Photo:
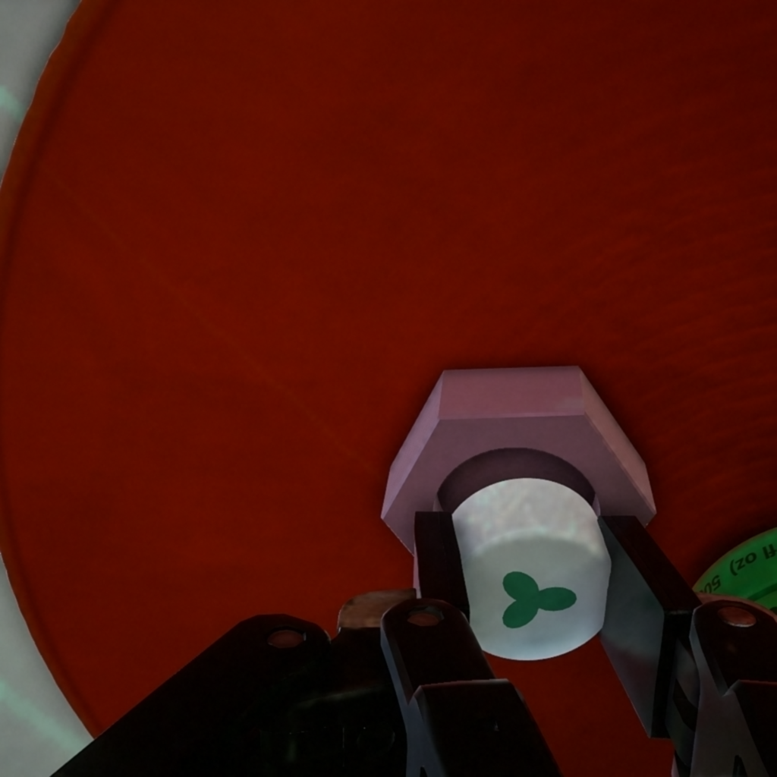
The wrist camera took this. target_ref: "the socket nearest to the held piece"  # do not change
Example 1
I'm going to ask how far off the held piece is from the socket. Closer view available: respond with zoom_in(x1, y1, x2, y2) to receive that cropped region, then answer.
zoom_in(360, 430, 660, 730)
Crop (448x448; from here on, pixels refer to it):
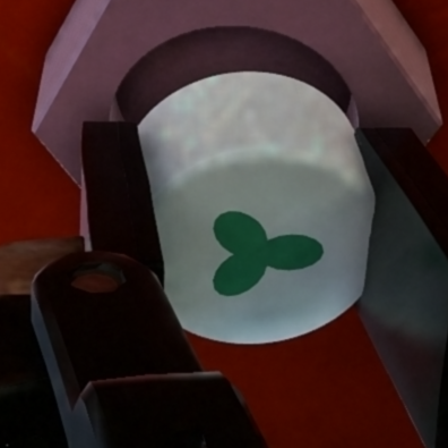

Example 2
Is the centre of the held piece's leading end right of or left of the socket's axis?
Right

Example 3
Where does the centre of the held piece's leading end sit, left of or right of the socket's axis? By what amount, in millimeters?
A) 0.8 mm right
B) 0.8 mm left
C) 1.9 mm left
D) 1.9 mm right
A

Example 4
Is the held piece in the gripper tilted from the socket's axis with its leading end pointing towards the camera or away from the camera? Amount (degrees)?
Away, 1°

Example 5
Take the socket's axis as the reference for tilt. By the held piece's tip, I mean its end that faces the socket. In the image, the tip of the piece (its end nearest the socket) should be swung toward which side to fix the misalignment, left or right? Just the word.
right

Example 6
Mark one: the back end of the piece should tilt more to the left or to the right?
left

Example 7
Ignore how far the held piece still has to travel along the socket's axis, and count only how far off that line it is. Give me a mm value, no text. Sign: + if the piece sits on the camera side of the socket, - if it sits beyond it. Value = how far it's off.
-2.7

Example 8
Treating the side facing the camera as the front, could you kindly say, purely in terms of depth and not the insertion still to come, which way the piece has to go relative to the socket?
Toward the front

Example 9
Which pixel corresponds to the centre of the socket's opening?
(232, 129)

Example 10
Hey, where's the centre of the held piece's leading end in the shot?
(239, 167)

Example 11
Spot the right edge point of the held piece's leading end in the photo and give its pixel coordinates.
(359, 158)

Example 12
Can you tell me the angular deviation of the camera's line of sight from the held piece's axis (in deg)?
38°

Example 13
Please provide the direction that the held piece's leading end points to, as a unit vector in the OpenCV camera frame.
[-0.01, -0.47, 0.88]

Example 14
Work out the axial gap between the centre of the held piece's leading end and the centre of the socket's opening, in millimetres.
4.3 mm

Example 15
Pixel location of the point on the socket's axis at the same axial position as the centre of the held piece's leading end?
(232, 150)

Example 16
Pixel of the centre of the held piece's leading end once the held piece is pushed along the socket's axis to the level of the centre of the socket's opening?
(239, 146)
